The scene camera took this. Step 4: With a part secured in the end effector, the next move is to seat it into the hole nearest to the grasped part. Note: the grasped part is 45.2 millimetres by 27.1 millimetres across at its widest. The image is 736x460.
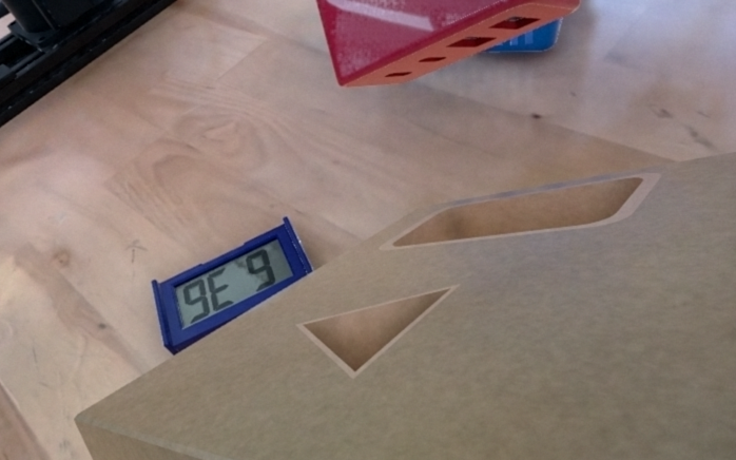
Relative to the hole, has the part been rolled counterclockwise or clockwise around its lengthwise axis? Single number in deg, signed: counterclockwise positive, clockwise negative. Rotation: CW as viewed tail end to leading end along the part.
-1
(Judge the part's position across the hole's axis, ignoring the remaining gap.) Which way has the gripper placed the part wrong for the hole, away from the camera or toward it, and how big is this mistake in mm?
Away from the camera, 3.3 mm.
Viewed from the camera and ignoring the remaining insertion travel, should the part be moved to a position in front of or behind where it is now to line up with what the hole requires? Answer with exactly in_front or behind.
in_front
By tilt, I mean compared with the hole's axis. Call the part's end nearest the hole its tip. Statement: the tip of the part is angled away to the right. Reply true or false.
false
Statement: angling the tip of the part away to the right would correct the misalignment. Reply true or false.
true
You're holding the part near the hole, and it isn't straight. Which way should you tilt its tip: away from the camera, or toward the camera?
away
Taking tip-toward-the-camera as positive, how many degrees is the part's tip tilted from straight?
7 degrees
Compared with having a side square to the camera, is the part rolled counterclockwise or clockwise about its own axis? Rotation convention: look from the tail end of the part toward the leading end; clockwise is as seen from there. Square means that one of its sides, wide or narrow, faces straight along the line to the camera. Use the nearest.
clockwise
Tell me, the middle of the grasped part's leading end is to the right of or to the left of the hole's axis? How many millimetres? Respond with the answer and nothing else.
2.8 mm left
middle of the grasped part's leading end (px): x=451, y=51
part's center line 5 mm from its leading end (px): x=445, y=26
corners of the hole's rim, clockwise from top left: x=384, y=248, x=446, y=208, x=648, y=174, x=609, y=221
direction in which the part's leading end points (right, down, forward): [0.26, 0.96, 0.10]
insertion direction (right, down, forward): [0.31, 0.93, 0.21]
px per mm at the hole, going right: 5.0
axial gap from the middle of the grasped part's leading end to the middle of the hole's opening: 35.0 mm
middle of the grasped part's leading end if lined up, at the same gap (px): x=465, y=45
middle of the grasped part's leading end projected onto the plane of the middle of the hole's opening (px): x=495, y=213
